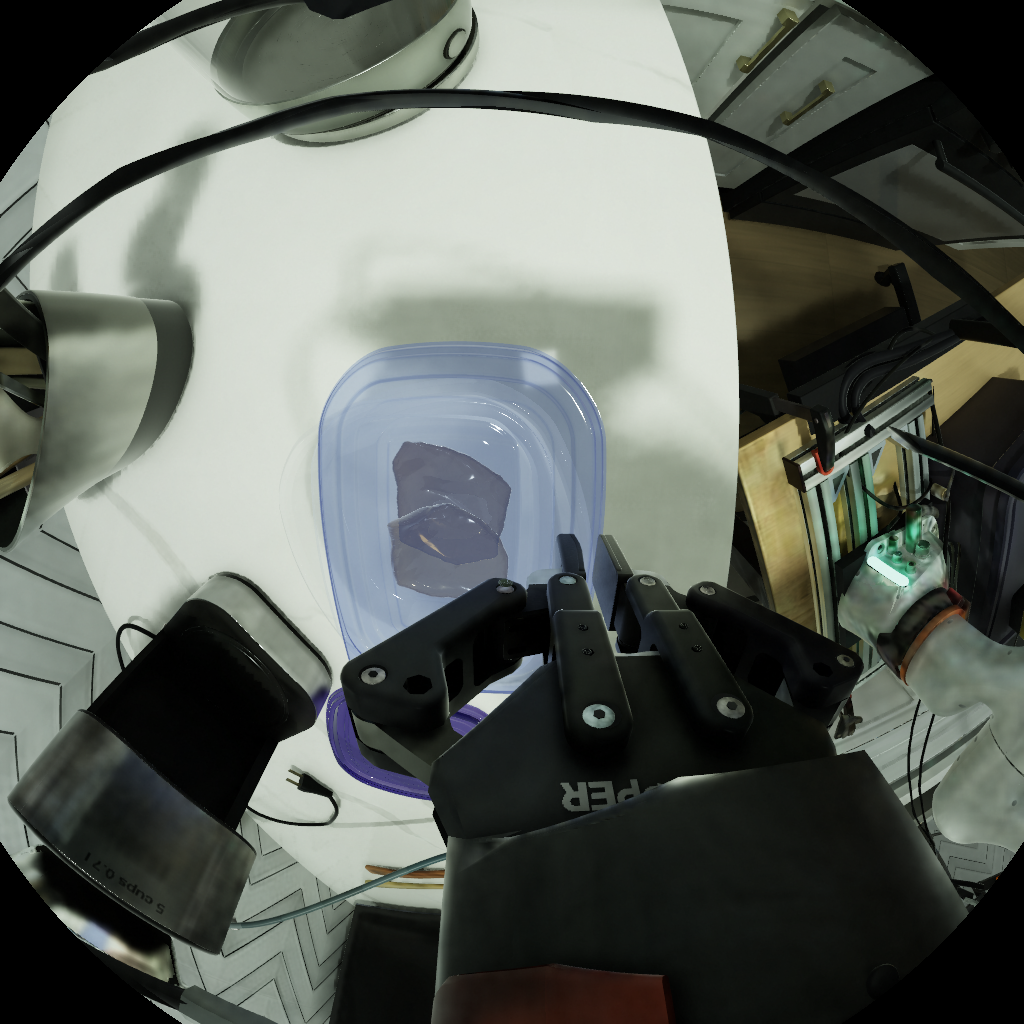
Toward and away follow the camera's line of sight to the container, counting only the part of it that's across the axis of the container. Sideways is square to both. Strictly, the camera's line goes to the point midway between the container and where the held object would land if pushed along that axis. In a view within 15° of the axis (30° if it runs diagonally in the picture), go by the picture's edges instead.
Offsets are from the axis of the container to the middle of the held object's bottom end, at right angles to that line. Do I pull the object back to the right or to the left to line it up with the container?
left
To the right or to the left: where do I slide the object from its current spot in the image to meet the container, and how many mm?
To the left, 7.0 mm
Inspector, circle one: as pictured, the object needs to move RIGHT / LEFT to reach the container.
Left
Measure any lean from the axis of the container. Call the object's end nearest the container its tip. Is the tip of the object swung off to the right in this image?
Yes.
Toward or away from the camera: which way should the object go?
Away from the camera
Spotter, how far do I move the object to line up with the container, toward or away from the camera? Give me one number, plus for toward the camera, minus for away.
-23.1 mm
